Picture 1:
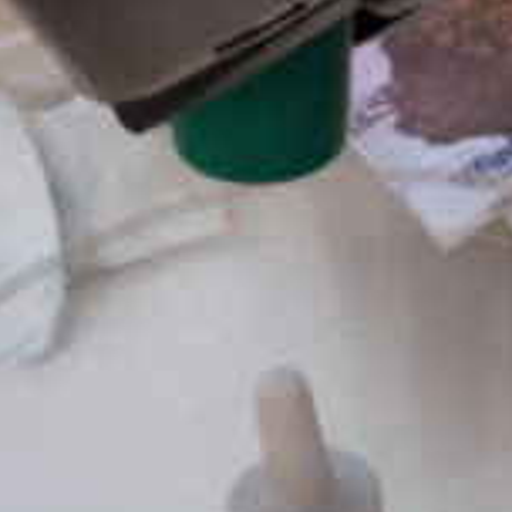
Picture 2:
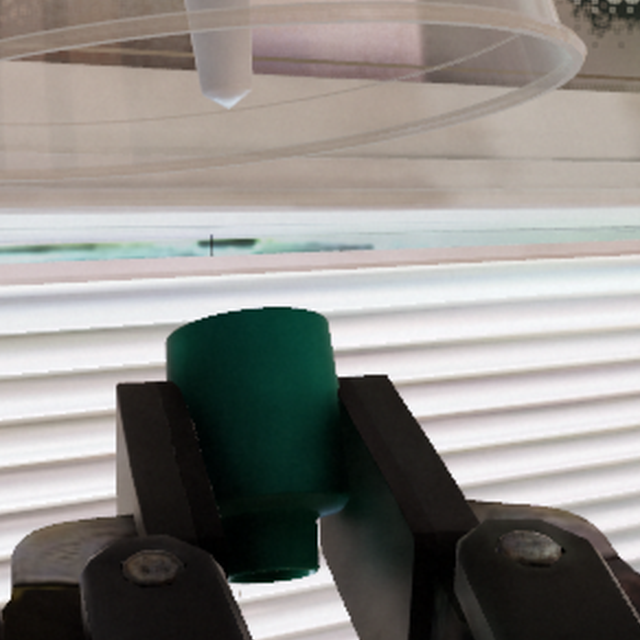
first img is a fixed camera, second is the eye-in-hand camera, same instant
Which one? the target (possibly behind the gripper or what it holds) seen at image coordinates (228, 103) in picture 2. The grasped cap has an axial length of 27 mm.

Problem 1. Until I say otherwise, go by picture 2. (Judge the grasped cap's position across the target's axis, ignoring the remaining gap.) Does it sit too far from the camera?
No.
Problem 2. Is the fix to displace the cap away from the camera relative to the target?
Yes
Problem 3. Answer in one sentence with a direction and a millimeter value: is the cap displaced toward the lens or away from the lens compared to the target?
It is displaced 5.4 mm toward the lens.
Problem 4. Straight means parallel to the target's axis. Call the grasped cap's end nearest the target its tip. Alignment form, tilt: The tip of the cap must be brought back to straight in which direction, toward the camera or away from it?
The tip must be brought back 16° toward the camera.
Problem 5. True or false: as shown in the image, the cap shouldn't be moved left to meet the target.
True
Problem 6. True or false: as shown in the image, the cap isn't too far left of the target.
False
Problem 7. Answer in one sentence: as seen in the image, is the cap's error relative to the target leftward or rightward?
Its error is leftward.
